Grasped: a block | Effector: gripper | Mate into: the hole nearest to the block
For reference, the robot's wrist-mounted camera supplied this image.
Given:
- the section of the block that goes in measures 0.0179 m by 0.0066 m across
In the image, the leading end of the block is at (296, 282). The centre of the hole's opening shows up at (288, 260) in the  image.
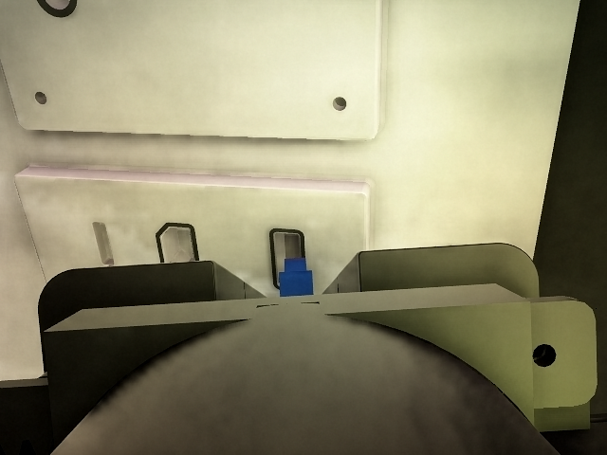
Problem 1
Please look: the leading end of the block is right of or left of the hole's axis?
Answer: Right
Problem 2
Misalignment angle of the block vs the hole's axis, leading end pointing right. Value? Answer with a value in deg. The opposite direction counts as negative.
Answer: -12.7
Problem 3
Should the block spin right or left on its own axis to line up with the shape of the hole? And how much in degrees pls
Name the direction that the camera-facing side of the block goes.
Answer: 0.3° right
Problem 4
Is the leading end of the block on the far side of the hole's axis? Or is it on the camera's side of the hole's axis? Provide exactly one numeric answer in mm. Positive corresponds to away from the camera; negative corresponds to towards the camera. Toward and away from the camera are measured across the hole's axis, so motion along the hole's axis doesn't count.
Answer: 3.2
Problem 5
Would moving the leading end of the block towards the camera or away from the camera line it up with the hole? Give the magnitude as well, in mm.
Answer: 3.2 mm towards
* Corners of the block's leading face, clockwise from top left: (284, 258), (305, 257), (308, 305), (287, 306)
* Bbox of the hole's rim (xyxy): [274, 233, 301, 287]
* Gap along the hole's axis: 4.7 mm
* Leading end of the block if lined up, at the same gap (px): (284, 268)
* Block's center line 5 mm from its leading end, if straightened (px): (293, 291)
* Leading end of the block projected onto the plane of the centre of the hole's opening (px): (299, 274)
